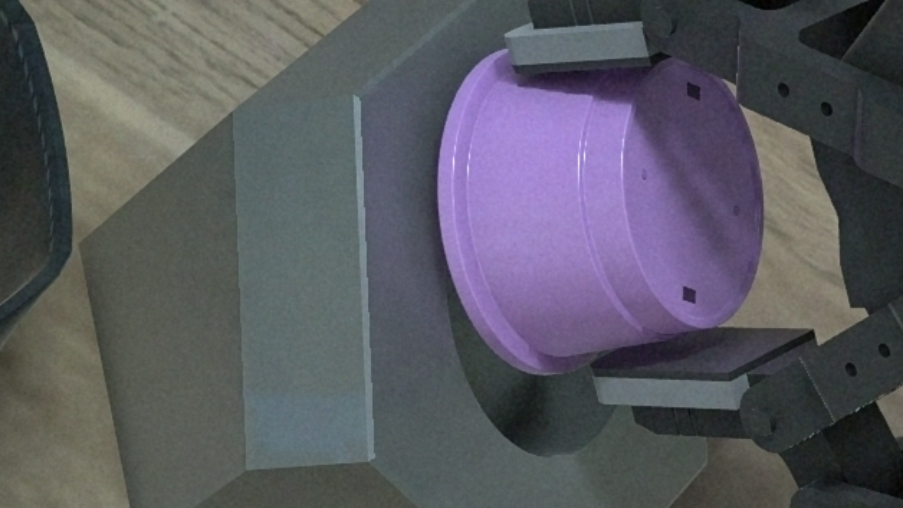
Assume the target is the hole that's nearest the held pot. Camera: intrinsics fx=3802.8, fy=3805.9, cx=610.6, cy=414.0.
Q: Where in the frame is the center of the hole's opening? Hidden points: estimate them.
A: (544, 290)

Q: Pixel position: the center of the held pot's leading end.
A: (531, 211)

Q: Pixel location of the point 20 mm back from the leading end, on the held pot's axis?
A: (626, 200)

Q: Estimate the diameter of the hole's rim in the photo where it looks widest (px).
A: 335

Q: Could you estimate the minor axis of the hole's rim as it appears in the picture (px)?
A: 187

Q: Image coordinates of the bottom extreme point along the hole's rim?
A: (561, 456)

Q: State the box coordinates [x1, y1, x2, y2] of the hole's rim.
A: [446, 123, 635, 457]

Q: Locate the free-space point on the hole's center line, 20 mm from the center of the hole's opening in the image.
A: (637, 281)

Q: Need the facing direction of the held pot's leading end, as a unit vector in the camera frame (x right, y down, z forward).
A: [-0.84, 0.07, 0.53]

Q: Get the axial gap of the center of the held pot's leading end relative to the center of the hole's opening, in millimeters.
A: 4.4

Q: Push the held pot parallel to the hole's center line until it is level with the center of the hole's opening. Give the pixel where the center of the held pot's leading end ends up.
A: (510, 213)

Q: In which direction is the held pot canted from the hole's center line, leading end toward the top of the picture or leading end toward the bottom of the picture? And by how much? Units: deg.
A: 0°

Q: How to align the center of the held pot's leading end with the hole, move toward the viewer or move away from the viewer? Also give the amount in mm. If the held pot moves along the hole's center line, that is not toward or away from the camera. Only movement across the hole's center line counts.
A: 7.9 mm away

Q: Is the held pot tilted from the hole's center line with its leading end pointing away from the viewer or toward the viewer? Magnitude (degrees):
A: 1° toward

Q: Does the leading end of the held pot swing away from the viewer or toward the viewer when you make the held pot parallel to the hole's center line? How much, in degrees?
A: 1° away
